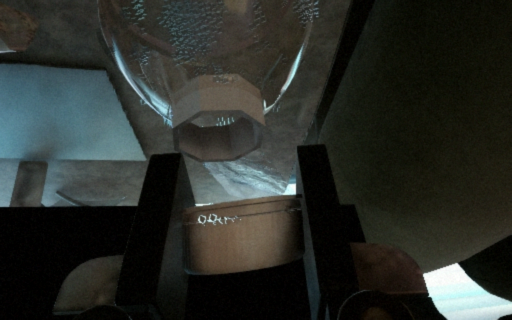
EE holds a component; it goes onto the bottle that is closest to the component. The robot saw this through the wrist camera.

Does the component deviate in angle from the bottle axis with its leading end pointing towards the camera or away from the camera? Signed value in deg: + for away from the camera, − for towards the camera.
-24
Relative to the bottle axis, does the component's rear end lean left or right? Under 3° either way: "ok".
ok
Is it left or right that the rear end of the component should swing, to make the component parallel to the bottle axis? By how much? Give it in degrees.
1° left
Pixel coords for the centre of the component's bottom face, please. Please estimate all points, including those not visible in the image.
(240, 201)
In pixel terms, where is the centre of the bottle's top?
(218, 138)
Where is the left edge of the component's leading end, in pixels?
(175, 209)
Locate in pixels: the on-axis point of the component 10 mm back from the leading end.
(246, 244)
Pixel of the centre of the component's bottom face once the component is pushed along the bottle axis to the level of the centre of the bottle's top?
(233, 135)
